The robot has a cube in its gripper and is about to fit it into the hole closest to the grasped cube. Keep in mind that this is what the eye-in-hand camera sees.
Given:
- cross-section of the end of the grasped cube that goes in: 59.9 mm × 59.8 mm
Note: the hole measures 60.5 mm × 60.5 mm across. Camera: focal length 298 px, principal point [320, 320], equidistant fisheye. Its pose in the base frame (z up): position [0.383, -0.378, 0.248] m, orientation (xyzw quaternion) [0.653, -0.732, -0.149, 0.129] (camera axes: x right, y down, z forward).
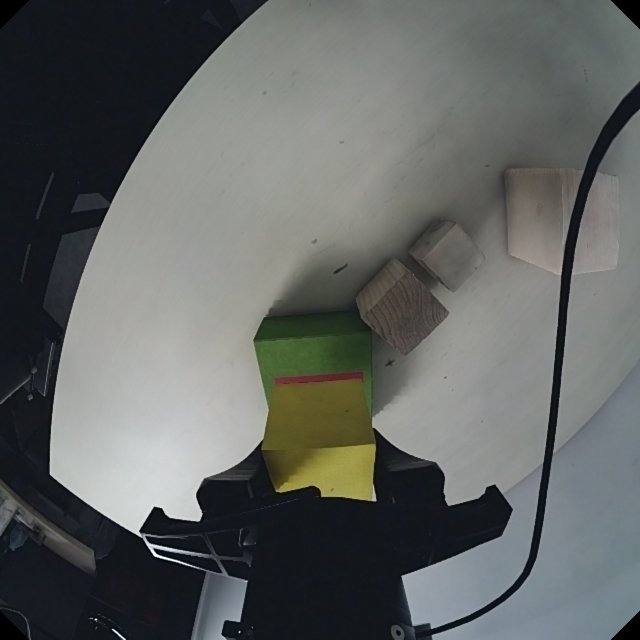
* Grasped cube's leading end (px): [320, 414]
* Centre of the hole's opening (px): [321, 409]
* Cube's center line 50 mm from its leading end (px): [321, 468]
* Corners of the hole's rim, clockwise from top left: [282, 383], [355, 378], [357, 431], [292, 435]
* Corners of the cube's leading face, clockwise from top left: [273, 384], [361, 378], [361, 439], [285, 444]
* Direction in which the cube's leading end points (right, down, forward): [-0.02, -0.39, 0.92]
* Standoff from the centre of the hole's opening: 35.4 mm
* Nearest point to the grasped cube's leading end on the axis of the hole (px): [321, 438]
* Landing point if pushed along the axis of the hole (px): [320, 386]
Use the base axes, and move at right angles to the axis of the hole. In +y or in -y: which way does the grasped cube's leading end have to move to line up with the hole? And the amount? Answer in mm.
+y, 1.6 mm
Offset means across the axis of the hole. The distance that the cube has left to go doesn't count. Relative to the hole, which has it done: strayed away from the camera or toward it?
toward
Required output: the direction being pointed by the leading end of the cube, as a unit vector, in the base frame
[0.01, 0.02, -1.00]
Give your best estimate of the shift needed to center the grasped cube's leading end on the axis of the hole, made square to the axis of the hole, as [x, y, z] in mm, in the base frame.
[-24.4, 1.6, 0.0]
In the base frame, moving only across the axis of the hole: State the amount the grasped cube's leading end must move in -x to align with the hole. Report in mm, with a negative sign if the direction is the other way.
24.4
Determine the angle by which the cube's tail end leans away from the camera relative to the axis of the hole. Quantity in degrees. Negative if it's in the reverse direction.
0
